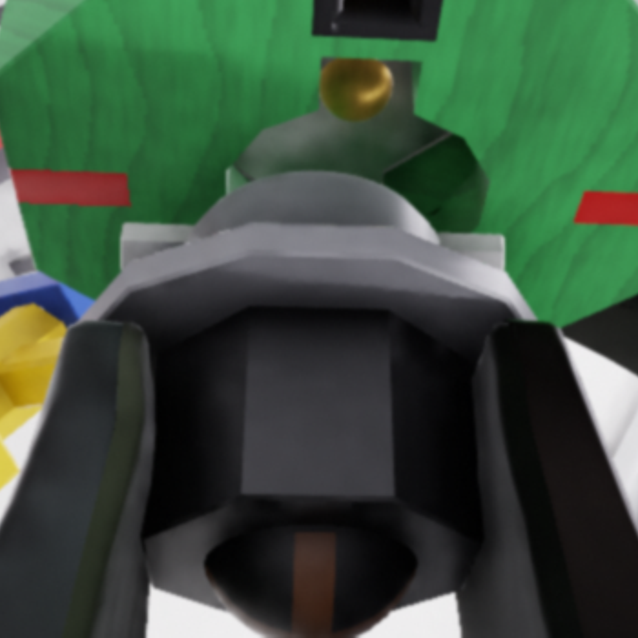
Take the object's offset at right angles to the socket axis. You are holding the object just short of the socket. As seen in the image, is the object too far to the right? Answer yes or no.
No
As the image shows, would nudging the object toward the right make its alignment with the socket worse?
No
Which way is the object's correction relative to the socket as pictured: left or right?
Right
